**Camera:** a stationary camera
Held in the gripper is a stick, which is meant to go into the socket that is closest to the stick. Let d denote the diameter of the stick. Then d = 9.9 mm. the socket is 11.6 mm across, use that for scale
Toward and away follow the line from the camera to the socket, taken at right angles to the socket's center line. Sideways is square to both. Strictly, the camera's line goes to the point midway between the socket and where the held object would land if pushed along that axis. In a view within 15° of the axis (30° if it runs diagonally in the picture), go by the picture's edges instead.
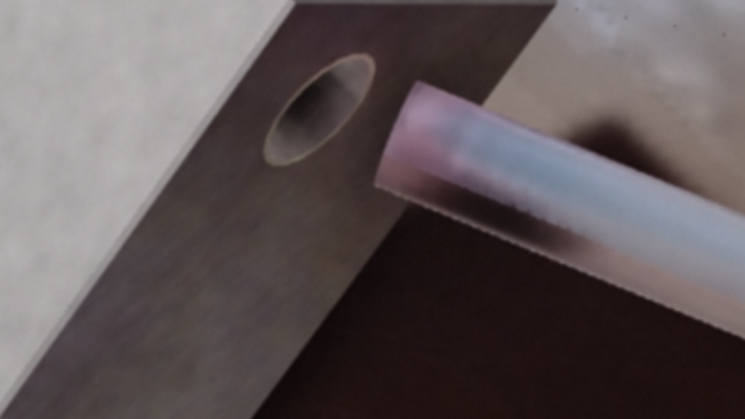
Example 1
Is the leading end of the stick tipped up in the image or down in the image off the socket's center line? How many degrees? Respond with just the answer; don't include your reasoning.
down, 22 degrees
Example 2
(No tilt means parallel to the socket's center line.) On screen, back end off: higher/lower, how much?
Higher, 22°
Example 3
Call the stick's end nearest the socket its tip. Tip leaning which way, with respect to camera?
Toward the camera.
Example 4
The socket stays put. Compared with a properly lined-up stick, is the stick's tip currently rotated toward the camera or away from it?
The tip is rotated 16° toward the camera.
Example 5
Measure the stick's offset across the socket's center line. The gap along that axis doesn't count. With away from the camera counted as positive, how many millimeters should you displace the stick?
-4.0 mm
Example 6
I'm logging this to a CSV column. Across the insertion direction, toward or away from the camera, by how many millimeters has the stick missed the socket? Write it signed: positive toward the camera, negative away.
-4.0
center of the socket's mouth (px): (319, 110)
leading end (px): (396, 133)
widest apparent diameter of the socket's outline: 134 px
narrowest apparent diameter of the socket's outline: 51 px
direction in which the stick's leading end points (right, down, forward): [-0.92, -0.38, 0.07]
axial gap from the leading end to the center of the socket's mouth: 5.0 mm
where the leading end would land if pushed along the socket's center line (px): (358, 95)
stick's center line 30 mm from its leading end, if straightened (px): (631, 363)
